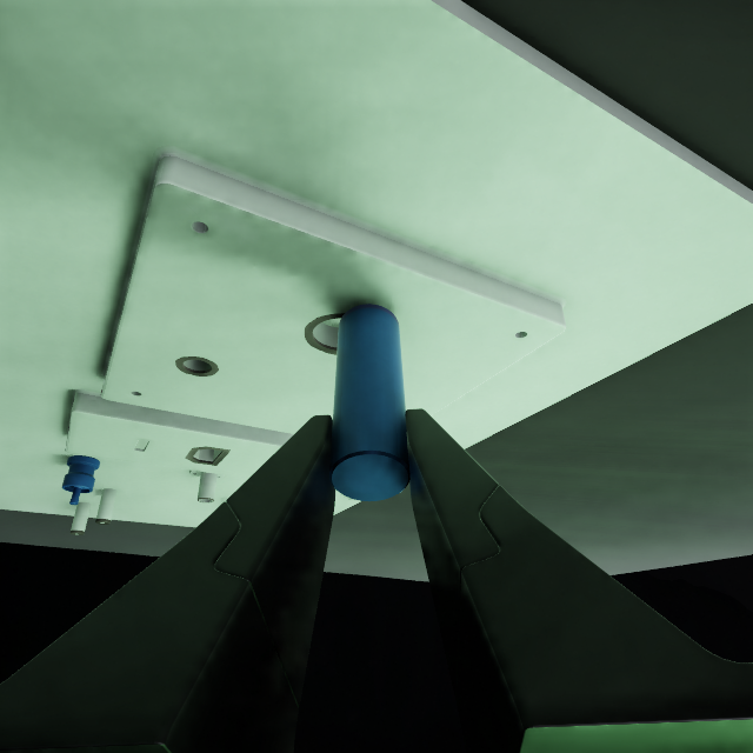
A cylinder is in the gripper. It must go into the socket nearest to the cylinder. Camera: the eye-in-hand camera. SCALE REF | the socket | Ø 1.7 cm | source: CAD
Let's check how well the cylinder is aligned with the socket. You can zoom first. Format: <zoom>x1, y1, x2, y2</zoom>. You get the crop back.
<zoom>180, 170, 520, 510</zoom>
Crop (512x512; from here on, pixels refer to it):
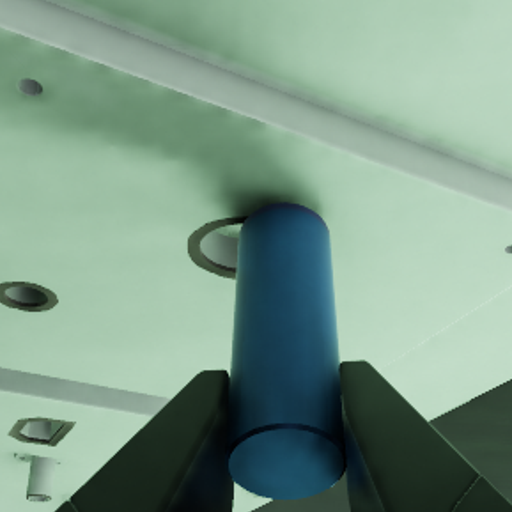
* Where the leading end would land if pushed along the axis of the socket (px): (284, 220)
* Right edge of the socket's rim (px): (291, 250)
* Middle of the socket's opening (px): (245, 249)
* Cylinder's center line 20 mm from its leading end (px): (285, 315)
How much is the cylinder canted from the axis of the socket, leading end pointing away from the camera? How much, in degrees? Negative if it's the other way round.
20
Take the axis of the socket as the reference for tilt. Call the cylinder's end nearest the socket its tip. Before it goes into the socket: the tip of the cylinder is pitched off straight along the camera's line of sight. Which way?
Away from the lens
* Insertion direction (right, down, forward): [-0.02, -0.88, 0.47]
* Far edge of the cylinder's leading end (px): (283, 274)
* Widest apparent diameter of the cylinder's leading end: 91 px
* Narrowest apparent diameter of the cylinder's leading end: 73 px
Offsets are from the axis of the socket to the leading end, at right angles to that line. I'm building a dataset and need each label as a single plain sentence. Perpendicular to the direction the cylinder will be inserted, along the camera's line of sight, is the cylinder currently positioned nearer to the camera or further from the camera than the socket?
It is positioned nearer to the camera.
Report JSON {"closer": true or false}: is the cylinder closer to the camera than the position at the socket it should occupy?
{"closer": true}
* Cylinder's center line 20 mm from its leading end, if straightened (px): (285, 341)
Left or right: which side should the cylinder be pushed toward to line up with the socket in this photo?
left
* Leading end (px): (284, 238)
